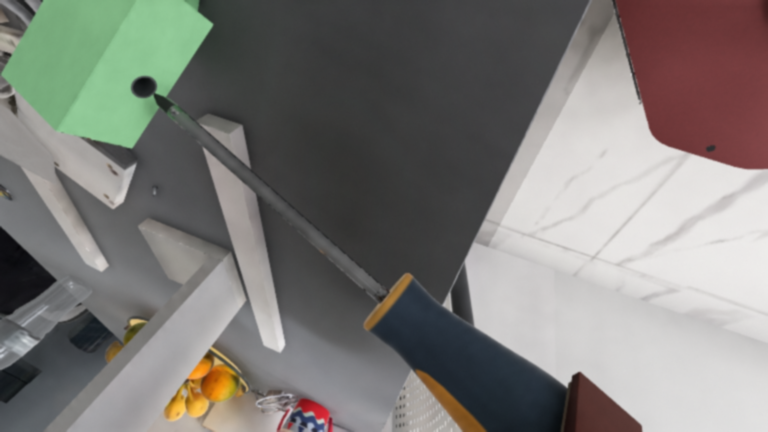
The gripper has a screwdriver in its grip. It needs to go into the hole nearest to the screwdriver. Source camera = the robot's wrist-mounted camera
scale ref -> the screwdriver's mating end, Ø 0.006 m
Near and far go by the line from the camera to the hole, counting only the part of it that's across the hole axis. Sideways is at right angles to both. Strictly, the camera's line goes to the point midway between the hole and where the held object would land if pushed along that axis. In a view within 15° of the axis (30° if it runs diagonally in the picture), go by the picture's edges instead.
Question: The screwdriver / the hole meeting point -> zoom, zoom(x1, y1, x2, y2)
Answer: zoom(110, 40, 220, 150)
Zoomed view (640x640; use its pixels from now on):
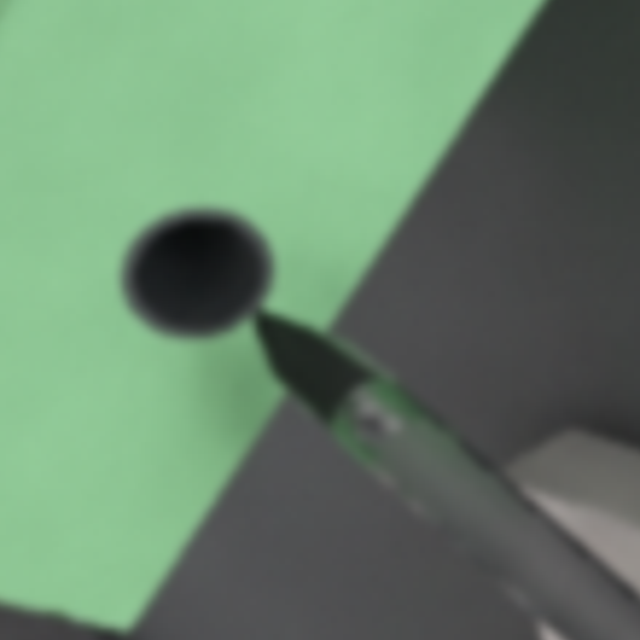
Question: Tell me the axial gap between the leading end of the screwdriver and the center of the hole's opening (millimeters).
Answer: 6.3 mm
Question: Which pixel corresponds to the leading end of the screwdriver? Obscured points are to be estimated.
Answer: (262, 316)
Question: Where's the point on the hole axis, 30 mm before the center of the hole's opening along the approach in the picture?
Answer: (459, 511)
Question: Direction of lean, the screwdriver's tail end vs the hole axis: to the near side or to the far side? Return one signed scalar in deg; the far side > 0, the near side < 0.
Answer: 4
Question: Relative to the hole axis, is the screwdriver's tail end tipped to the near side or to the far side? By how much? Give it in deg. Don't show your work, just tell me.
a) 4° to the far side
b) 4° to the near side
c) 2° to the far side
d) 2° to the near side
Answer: a
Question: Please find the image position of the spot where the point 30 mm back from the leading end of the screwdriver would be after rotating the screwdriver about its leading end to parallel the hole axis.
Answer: (526, 556)
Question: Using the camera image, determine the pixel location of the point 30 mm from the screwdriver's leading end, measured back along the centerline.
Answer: (545, 567)
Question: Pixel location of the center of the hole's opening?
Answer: (199, 274)
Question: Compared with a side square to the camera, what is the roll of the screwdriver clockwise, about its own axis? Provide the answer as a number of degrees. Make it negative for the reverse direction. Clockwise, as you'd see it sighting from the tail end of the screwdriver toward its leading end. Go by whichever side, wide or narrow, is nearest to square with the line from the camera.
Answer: -18
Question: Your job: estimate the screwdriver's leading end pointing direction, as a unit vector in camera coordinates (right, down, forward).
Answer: [-0.76, -0.64, 0.11]
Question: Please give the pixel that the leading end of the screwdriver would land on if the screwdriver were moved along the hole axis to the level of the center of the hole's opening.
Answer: (209, 268)
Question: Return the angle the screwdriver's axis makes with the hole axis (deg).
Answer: 4°
